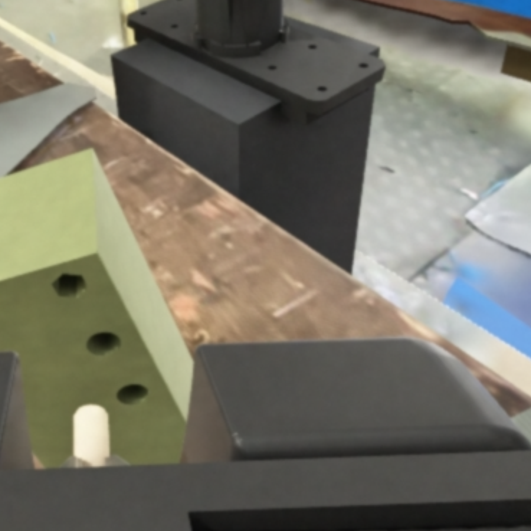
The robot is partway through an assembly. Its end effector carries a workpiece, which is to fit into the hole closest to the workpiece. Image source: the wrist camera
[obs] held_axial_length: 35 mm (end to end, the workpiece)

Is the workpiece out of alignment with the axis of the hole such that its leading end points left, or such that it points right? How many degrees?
right, 1°
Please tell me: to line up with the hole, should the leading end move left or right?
right
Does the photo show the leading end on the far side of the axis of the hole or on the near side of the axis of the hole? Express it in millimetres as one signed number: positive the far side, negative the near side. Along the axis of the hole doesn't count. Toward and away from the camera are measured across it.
+4.5
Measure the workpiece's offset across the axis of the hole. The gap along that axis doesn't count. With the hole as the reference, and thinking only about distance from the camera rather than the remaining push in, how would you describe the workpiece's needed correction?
Closer to the camera
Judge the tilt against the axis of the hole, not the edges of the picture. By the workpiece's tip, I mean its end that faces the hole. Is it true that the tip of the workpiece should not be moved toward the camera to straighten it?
Yes
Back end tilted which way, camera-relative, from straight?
Away from the camera.
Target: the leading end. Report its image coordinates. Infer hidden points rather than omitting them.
[90, 409]
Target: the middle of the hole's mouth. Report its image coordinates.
[103, 344]
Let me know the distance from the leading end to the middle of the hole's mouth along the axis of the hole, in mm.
15.1 mm
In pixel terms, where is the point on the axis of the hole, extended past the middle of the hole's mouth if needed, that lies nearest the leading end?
[106, 397]
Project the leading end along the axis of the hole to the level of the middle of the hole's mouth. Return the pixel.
[89, 355]
